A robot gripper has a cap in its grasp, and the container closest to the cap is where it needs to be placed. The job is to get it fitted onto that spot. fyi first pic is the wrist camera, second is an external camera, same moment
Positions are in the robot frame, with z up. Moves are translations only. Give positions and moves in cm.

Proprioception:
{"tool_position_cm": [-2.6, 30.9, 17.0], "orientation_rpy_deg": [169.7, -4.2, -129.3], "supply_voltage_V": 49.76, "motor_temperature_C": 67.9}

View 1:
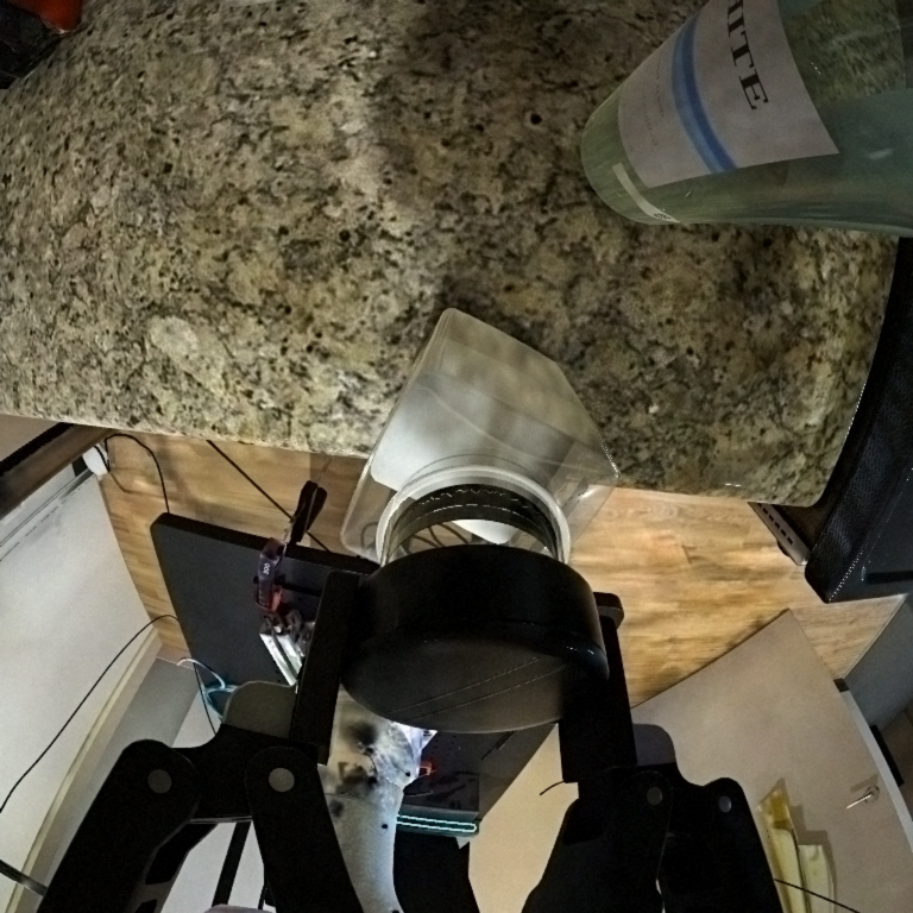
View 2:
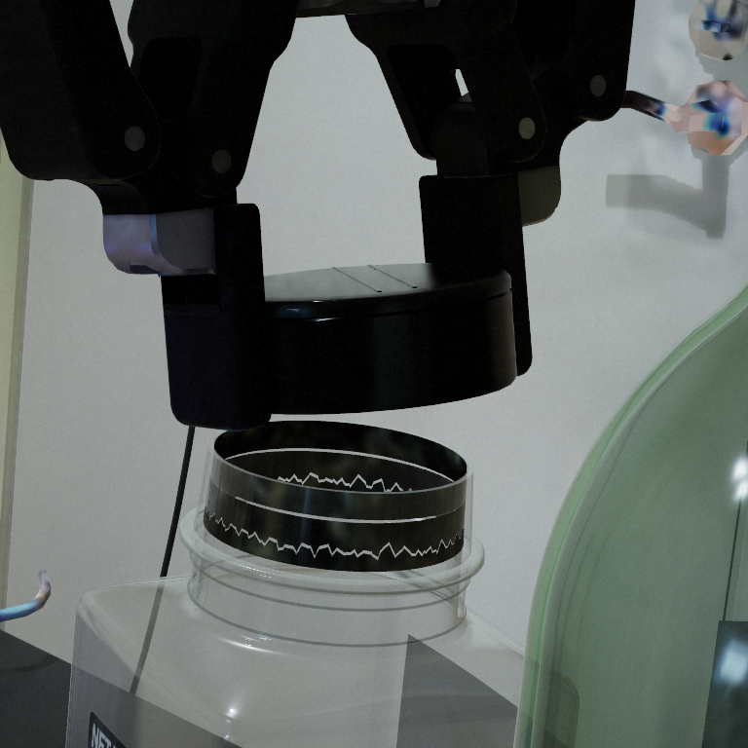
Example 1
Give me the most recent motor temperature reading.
67.9 C

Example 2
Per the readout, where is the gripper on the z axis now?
17.0 cm

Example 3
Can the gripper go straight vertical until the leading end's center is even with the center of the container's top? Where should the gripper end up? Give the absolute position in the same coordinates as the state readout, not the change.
[-2.6, 30.9, 15.7]
